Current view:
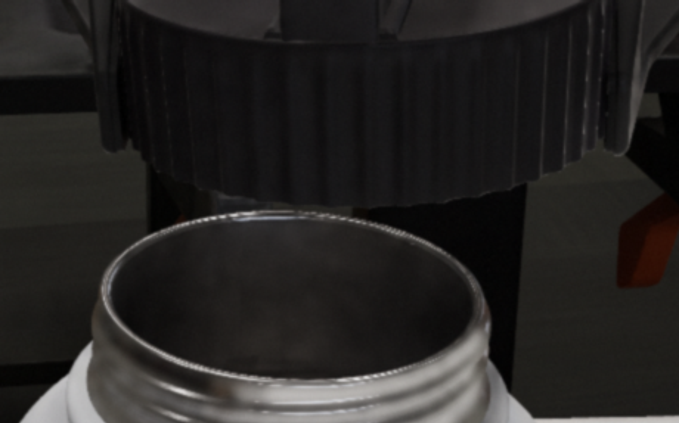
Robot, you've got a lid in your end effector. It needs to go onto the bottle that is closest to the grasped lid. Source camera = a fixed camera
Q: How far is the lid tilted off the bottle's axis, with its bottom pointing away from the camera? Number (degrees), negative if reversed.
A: -3
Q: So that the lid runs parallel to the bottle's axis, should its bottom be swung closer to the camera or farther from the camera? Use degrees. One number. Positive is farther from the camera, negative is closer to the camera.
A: +3
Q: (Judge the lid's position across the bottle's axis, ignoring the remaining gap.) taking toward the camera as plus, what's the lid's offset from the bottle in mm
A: -0.8 mm
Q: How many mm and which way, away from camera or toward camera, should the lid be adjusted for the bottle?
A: 0.8 mm toward the camera.
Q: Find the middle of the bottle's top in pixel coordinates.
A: (293, 288)
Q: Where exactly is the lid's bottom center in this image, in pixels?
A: (368, 121)
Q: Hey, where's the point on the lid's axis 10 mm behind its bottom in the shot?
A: (366, 54)
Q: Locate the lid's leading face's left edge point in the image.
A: (129, 127)
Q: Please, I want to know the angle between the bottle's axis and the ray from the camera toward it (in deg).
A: 63
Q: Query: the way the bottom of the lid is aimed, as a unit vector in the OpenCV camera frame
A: [0.03, 0.90, 0.43]
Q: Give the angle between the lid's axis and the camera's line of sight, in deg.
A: 71
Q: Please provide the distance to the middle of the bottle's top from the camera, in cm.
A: 30.6 cm
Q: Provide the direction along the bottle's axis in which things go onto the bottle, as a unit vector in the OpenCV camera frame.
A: [-0.05, 0.88, 0.47]
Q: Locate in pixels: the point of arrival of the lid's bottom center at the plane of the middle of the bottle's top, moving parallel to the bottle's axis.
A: (358, 289)
